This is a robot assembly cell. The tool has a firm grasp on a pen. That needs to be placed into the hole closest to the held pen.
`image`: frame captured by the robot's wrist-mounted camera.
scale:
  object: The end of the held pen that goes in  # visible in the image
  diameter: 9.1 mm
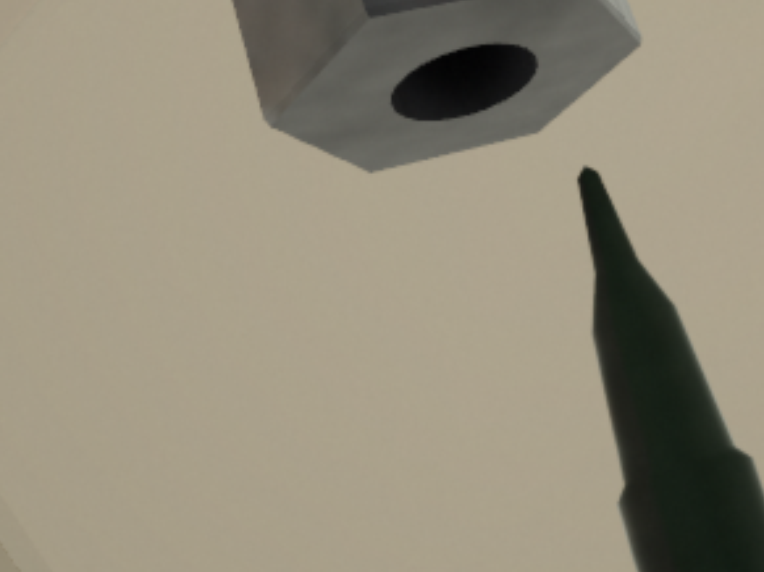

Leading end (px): (584, 164)
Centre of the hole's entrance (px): (465, 83)
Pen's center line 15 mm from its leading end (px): (647, 364)
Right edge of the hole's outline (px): (537, 59)
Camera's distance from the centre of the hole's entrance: 8.8 cm
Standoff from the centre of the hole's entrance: 6.6 mm
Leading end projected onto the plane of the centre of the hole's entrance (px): (555, 84)
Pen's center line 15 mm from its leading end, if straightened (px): (655, 363)

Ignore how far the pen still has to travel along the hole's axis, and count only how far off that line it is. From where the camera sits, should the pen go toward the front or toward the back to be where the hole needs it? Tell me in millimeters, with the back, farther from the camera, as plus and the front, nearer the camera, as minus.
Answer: -4.8 mm
